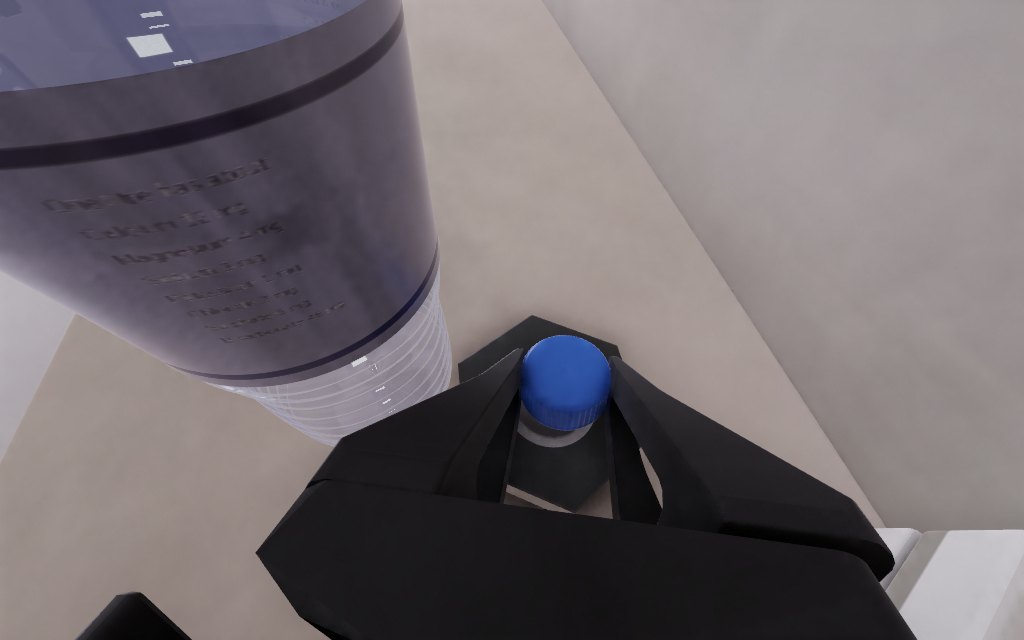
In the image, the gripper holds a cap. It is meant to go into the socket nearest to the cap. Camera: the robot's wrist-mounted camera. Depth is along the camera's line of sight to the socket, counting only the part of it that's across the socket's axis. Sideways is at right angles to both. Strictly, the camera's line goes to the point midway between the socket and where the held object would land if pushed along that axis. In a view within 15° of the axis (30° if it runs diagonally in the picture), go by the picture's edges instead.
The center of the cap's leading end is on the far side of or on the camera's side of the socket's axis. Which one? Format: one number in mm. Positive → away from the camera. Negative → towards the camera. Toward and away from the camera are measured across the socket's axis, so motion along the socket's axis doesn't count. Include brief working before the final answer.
Bottom at [563, 389], socket at [550, 399]
Gap along the axis ≈ 22.0 mm
Pushed straight in, it lands at [552, 409]
Its miss has a component of 7.6 px towards the camera
Scale that way ≈ 2.36 px/mm
Offset = 7.6 / 2.36 = 3.2 mm
=> -3.2

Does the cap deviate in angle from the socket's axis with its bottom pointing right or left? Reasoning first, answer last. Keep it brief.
Bottom at [563, 389]
10 mm back along its center line: [565, 374]
If it were straight, that would be at [569, 378]
The difference has a component of 5.5 px left
At about 3.18 px/mm, that's 5.5 / 3.18 = 1.7 mm
Its rear end leans asin(1.7 / 10) = 10° that way, so its bottom points right
=> Right

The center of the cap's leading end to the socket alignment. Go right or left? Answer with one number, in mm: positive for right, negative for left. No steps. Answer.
-2.6

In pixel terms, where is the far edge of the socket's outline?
[565, 369]

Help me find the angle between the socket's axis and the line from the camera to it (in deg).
22

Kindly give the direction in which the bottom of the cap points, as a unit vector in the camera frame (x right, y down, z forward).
[0.05, 0.63, 0.77]

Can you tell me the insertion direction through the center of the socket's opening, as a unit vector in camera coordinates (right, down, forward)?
[-0.07, 0.52, 0.85]
